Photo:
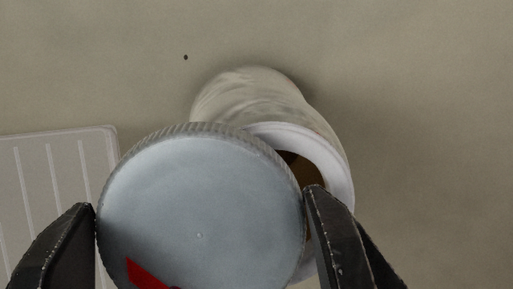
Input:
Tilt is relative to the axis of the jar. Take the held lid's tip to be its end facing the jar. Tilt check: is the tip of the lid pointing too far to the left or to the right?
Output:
right
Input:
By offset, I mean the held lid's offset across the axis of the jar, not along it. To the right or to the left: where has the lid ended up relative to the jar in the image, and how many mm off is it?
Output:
To the left, 17.1 mm
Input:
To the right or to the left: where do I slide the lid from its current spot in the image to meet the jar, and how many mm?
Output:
To the right, 17.1 mm
